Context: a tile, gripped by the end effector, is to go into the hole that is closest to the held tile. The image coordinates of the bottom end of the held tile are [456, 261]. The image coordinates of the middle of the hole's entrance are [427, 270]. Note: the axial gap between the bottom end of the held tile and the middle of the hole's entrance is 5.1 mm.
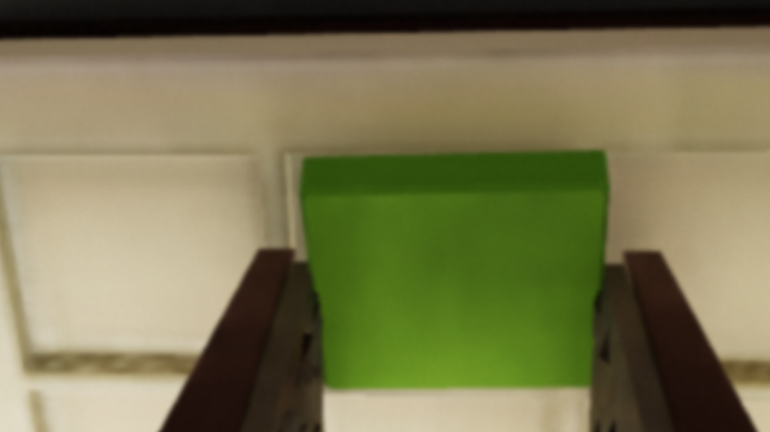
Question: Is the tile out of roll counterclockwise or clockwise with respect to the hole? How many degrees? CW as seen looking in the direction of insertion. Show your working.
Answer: Across its leading end, its midline runs from [315, 263] to [600, 259]
Matched to the hole, that would run from [314, 260] to [599, 261]
So it's rolled about 2° counterclockwise
Answer: 2 degrees counterclockwise

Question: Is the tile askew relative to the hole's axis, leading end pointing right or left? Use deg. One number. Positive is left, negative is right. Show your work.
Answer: Leading end at [456, 261]
10 mm back along its center line: [455, 342]
If it were straight, that would be at [452, 324]
The difference has a component of 4.4 px right
At about 11.54 px/mm, that's 4.4 / 11.54 = 0.4 mm
Its rear end leans asin(0.4 / 10) = 2° that way, so its leading end points left
Answer: +2

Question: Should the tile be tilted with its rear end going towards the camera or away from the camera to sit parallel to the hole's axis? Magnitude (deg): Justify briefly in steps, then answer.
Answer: Leading end at [456, 261]
10 mm back along its center line: [455, 342]
If it were straight, that would be at [452, 324]
The difference has a component of 18.8 px away from the camera
At about 9.32 px/mm, that's 18.8 / 9.32 = 2.0 mm
Its rear end leans asin(2.0 / 10) = 12° that way, so its leading end points towards the camera
Answer: 12 degrees towards

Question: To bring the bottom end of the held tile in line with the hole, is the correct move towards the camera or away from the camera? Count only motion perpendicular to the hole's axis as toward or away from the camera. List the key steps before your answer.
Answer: Leading end at [456, 261], hole at [427, 270]
Gap along the axis ≈ 5.1 mm
Pushed straight in, it lands at [457, 231]
Its miss has a component of 41.1 px towards the camera
Scale that way ≈ 8.79 px/mm
Offset = 41.1 / 8.79 = 4.7 mm
Answer: Away

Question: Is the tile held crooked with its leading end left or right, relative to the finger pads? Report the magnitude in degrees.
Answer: 0 degrees

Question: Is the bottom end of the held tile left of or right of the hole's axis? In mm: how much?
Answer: 2.6 mm right

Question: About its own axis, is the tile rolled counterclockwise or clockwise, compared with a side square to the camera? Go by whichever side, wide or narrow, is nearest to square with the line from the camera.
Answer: Counterclockwise

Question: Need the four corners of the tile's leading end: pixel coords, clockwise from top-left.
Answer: [301, 156], [607, 149], [594, 354], [327, 356]

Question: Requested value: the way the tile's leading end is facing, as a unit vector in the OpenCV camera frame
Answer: [0.06, -0.72, 0.69]

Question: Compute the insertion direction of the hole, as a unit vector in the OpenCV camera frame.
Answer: [0.10, -0.57, 0.82]

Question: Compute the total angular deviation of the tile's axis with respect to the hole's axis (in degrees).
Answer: 12
